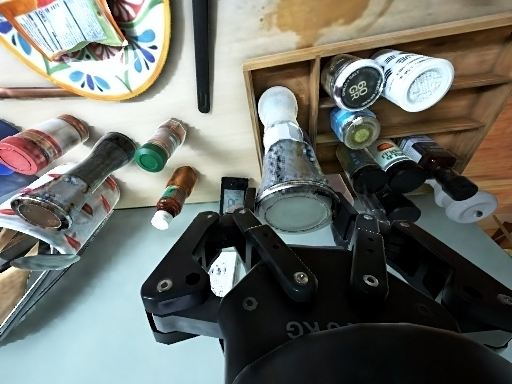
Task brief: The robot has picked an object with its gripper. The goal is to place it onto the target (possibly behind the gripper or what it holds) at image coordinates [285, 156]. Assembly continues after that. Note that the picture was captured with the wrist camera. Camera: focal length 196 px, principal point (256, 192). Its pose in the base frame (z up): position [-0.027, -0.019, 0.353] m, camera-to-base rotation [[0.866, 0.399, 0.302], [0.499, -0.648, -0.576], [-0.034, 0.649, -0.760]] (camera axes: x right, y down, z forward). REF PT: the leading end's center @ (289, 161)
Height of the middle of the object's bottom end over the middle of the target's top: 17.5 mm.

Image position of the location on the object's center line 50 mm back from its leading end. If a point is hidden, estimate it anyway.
(294, 203)
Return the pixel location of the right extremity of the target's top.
(305, 152)
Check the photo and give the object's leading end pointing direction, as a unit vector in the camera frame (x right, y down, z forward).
[0.04, -0.76, 0.65]
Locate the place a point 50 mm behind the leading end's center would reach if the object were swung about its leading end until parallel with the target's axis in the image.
(295, 196)
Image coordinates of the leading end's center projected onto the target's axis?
(286, 165)
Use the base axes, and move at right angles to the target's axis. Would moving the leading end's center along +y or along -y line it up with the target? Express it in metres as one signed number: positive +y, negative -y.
-0.005
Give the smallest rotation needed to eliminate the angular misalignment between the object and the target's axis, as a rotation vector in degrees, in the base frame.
[-8, -4, 0]
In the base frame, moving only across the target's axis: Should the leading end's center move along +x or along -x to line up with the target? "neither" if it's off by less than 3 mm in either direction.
neither
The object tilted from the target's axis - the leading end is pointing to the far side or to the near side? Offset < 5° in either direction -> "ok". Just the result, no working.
near side
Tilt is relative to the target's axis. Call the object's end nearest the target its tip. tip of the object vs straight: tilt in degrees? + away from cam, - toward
-9°
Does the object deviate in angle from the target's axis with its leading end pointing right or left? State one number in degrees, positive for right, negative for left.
2
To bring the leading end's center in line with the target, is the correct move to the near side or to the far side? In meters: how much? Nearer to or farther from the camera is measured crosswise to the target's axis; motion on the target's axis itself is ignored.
far side, 0.004 m
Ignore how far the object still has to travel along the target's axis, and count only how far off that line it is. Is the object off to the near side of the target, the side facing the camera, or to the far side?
near
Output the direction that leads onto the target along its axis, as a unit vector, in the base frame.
[0.00, 0.00, -1.00]
